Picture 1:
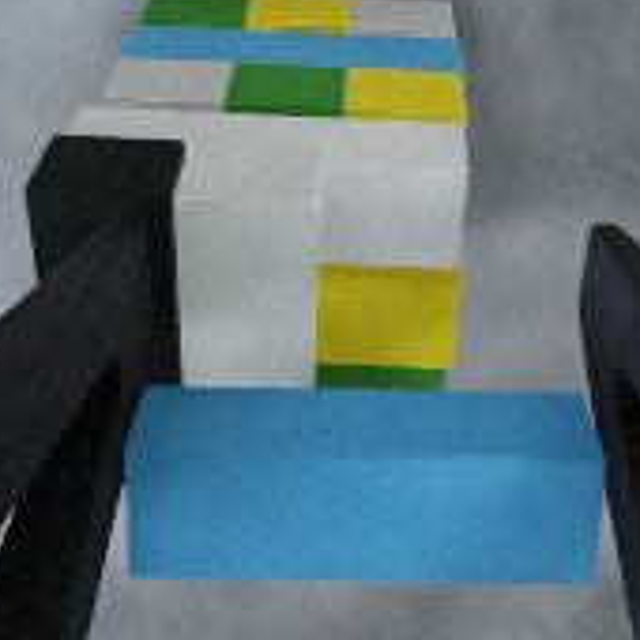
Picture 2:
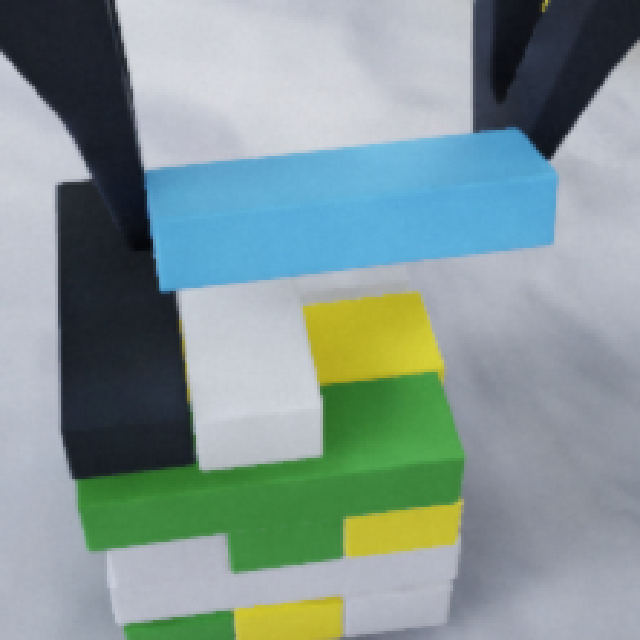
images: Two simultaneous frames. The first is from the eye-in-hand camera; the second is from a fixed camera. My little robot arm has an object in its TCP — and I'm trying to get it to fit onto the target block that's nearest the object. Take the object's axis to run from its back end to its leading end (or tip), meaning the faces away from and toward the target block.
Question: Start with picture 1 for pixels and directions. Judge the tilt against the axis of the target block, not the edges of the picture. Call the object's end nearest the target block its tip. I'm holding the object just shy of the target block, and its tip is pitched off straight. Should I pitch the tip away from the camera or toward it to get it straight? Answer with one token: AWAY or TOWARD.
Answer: TOWARD
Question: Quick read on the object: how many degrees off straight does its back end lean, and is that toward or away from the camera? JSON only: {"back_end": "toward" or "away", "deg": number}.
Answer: {"back_end": "toward", "deg": 13}
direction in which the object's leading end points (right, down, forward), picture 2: [0.06, 0.83, 0.55]
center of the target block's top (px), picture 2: [365, 335]
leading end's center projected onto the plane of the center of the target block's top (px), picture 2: [345, 336]
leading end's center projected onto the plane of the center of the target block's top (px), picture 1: [365, 324]
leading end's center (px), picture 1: [363, 447]
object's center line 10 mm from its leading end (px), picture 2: [346, 172]
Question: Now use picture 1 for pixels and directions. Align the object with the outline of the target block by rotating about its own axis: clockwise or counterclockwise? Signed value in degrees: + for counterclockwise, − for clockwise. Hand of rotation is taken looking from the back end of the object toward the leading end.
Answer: -1
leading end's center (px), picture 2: [347, 242]
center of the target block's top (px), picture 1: [386, 326]
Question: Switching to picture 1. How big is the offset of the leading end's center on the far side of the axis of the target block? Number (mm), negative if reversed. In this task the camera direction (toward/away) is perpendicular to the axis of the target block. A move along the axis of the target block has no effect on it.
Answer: -0.2
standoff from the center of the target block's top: 17.6 mm
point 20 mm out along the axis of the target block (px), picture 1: [387, 469]
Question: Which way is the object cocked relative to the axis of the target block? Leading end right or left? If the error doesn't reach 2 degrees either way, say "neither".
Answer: neither
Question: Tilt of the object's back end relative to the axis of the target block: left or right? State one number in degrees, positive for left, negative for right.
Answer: -1
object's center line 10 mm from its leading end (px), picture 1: [363, 519]
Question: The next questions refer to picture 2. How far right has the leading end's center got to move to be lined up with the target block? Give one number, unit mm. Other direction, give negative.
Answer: 2.8
